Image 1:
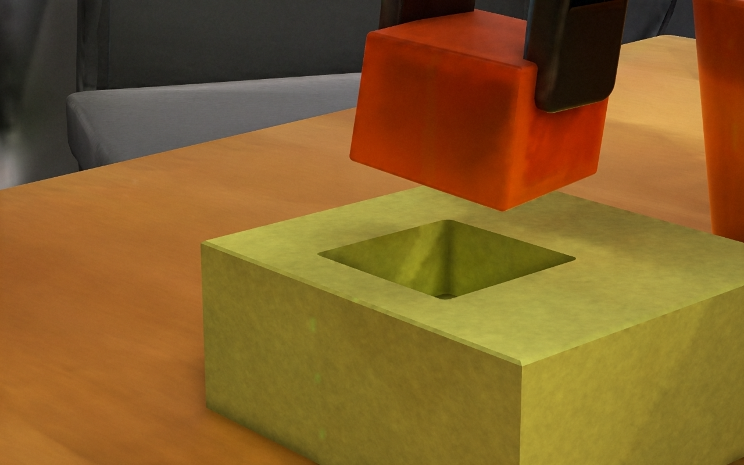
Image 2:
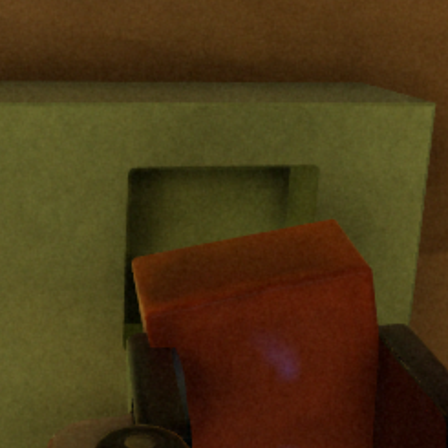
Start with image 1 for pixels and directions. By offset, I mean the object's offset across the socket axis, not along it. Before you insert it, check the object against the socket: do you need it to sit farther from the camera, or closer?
Closer
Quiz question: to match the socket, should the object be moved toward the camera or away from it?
Toward it
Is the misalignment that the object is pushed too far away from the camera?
Yes
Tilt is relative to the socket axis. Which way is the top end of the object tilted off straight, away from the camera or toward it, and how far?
Toward the camera, 3 degrees
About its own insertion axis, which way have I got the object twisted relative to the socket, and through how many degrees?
Counterclockwise, through 12 degrees.
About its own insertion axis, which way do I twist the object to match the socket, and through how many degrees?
Clockwise, through 12 degrees.
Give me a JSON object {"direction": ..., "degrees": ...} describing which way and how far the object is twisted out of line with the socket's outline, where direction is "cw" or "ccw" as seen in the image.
{"direction": "ccw", "degrees": 12}
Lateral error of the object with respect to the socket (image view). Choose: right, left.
Right
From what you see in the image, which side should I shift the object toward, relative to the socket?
The left
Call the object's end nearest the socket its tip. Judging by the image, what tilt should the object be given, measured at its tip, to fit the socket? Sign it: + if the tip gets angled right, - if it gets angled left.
6°
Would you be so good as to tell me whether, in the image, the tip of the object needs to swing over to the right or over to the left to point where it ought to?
It needs to swing 6° over to the right.
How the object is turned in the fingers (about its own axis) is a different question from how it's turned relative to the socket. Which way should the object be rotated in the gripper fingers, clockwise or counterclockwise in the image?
Clockwise
